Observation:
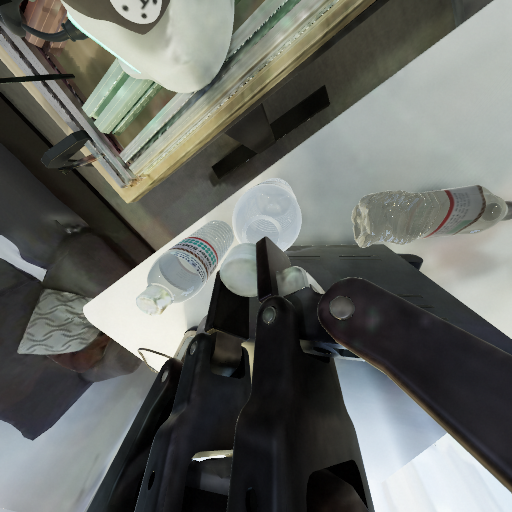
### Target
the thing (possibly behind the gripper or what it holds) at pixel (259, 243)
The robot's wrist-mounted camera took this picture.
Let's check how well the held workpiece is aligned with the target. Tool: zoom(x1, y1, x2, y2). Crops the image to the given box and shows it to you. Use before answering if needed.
zoom(200, 210, 310, 320)
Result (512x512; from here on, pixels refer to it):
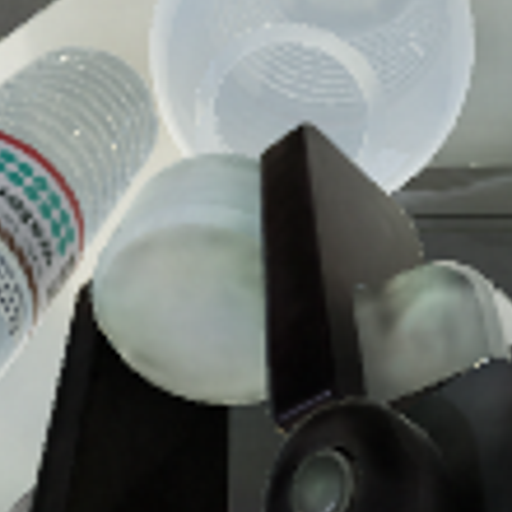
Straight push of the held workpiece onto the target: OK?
No. Shift the held workpiece 2 mm right and 7 mm closer to the camera. Then guide it straight on.
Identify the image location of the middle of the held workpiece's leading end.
(230, 251)
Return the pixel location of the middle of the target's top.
(278, 154)
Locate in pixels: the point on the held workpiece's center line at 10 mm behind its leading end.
(213, 297)
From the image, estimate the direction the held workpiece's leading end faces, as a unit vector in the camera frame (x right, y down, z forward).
[0.15, -0.48, 0.86]
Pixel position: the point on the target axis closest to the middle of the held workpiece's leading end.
(259, 212)
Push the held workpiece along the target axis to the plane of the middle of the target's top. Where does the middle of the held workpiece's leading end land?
(252, 190)
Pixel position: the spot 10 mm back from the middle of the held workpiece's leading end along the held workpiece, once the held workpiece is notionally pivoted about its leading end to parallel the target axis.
(213, 297)
